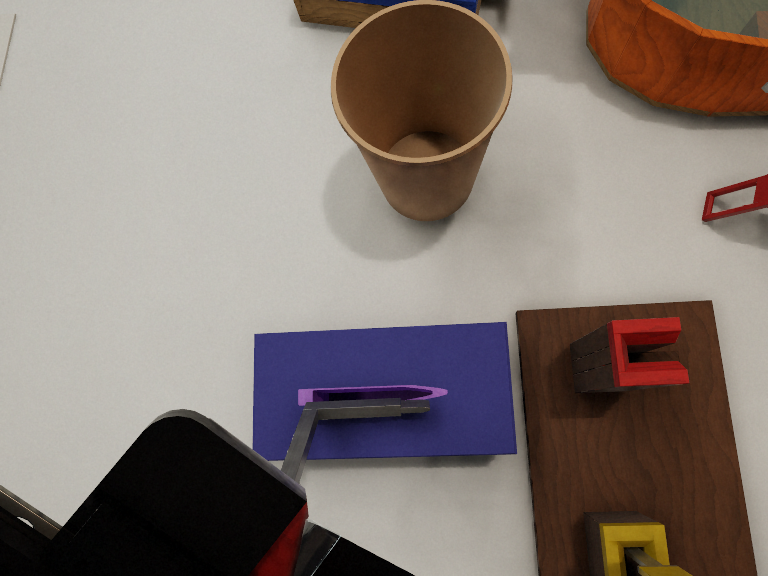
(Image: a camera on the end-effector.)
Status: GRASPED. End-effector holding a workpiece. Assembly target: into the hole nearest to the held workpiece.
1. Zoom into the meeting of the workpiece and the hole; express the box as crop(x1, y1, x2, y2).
crop(100, 136, 540, 576)
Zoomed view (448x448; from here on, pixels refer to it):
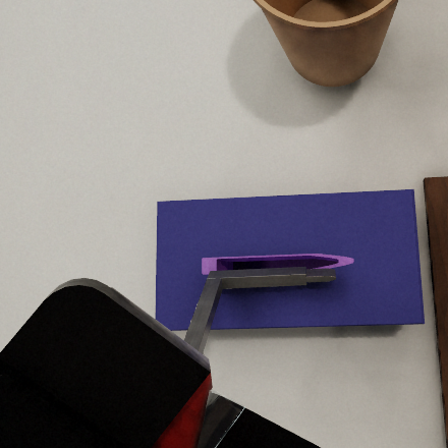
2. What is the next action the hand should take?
Swing the workpiece's back end 3.4 degrees left and 26.6 degrees toward the top of the picture, pivoting on its leading end. Move the workpiece 0.9 mm right and 4.2 mm toward the top of the picture. Then push it straight in.
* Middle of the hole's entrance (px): (276, 263)
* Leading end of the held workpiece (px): (272, 273)
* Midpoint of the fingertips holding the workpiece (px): (178, 381)
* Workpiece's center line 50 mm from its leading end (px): (263, 342)
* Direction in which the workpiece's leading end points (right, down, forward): [0.03, -0.25, 0.97]
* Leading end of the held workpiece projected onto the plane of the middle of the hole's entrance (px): (274, 273)
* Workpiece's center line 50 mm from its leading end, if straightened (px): (252, 271)
